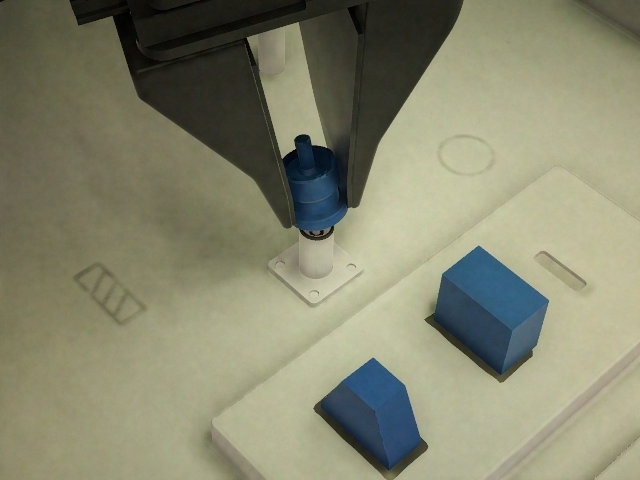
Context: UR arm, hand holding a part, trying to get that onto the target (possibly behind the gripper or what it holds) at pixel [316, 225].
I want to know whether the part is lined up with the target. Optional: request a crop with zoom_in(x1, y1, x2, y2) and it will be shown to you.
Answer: zoom_in(230, 120, 400, 290)
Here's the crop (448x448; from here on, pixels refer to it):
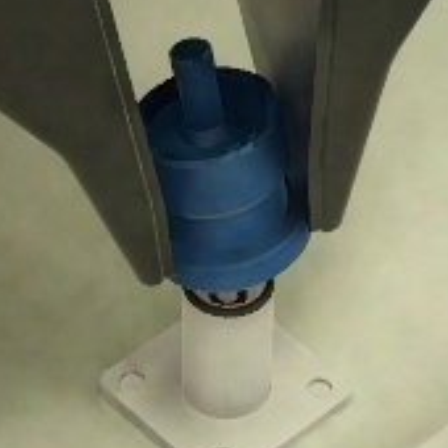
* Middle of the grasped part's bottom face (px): (232, 240)
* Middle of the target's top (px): (228, 278)
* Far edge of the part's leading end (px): (234, 186)
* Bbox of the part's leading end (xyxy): [151, 186, 313, 297]
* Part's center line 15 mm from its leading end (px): (203, 113)
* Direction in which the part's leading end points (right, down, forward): [0.16, 0.72, 0.68]
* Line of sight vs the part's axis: 48.5°
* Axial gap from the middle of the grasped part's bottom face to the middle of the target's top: 3 mm
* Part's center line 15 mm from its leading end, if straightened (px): (235, 124)
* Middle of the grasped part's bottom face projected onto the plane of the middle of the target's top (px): (231, 263)
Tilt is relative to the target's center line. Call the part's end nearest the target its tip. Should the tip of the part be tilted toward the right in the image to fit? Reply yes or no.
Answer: no
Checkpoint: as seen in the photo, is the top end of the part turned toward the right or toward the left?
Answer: left
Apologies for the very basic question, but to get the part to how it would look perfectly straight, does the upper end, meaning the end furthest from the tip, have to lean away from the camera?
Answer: No
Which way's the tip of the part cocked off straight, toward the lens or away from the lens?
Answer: Toward
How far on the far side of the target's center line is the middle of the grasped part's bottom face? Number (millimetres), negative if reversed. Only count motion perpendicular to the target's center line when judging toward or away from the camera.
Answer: 2
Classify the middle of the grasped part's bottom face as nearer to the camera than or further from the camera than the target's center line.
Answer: Further
